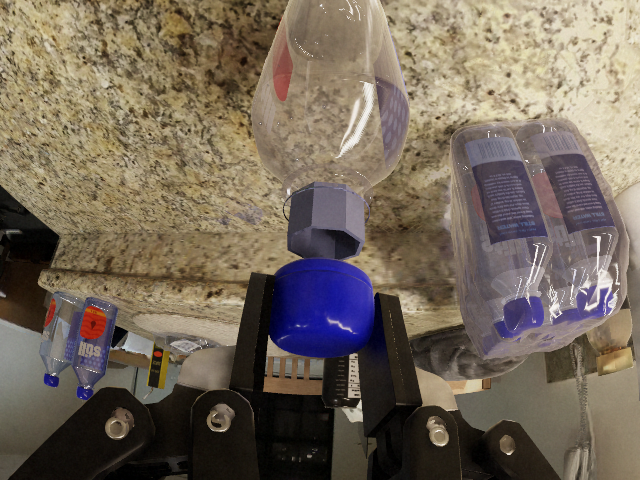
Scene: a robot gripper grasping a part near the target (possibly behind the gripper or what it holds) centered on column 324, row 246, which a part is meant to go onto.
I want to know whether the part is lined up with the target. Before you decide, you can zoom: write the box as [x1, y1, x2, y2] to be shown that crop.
[230, 180, 410, 360]
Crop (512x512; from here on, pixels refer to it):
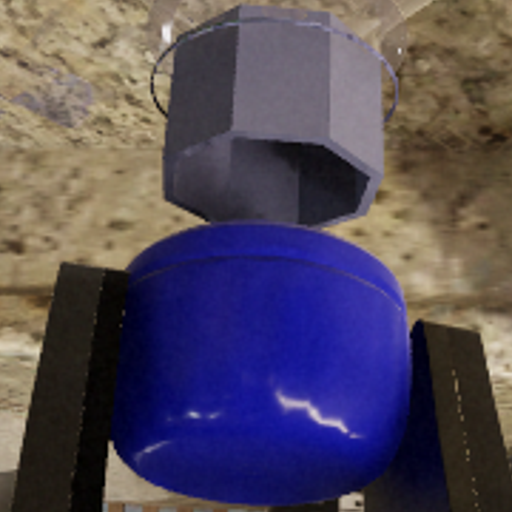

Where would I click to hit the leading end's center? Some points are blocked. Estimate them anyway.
(261, 294)

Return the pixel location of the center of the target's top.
(269, 188)

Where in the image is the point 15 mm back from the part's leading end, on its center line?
(254, 422)

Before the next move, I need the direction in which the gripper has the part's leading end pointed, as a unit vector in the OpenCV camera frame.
[0.05, -0.80, 0.60]

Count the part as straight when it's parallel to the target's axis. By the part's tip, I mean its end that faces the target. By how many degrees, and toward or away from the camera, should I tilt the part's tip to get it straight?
9 degrees, toward the camera.

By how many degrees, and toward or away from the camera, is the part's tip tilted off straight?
9 degrees, away from the camera.

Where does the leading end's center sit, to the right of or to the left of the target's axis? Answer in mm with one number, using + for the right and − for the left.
-0.3
